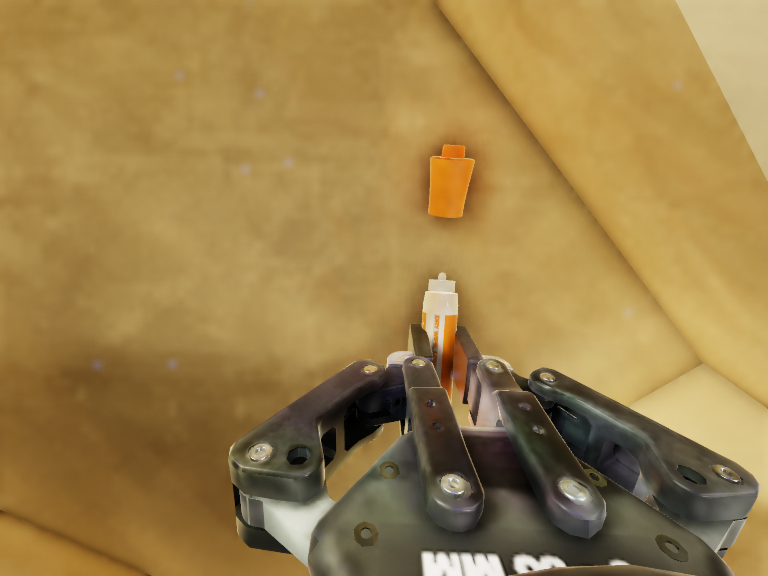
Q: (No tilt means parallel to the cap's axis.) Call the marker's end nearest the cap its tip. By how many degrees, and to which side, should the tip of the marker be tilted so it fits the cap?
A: 4° to the right

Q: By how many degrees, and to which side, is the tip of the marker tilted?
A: 4° to the left

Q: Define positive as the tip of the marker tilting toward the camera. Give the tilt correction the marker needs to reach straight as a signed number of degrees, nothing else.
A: 21

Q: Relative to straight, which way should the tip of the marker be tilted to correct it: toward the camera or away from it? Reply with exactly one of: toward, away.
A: toward

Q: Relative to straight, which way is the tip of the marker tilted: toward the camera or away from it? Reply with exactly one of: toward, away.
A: away

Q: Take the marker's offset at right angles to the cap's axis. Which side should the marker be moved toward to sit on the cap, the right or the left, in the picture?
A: left

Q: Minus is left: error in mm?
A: 2.7 mm

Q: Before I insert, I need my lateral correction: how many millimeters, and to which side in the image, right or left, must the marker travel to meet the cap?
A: 2.7 mm, left
